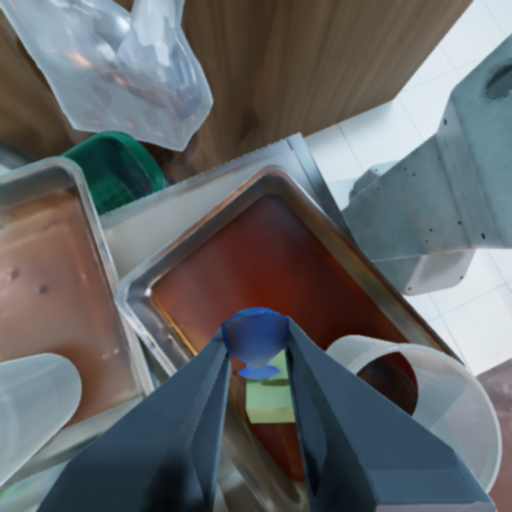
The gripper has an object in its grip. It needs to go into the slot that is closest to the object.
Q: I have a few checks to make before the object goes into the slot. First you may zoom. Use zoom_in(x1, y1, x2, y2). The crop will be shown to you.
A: zoom_in(200, 240, 360, 400)
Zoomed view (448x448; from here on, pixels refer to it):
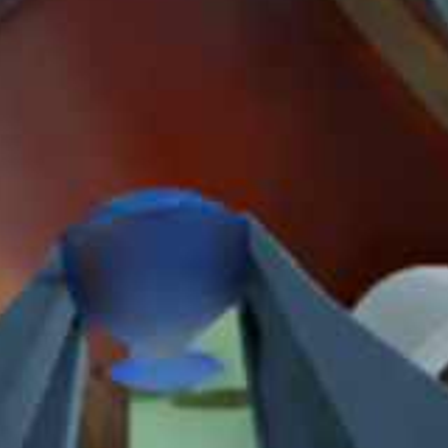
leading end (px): (169,385)
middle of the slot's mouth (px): (228,399)
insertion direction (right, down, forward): [0.07, 0.77, 0.63]
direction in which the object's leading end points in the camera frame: [0.03, 0.66, 0.75]
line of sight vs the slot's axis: 17°
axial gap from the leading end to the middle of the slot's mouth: 5.2 mm
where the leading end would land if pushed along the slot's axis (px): (170,391)
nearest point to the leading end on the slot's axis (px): (228,393)
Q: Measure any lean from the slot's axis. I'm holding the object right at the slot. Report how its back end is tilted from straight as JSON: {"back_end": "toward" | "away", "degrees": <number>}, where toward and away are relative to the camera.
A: {"back_end": "toward", "degrees": 9}
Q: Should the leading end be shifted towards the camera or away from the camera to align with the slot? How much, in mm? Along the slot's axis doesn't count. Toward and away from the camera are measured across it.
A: 2.5 mm towards
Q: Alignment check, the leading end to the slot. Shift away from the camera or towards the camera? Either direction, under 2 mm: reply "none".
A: towards
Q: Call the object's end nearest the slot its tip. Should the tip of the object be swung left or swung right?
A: It should be swung right.
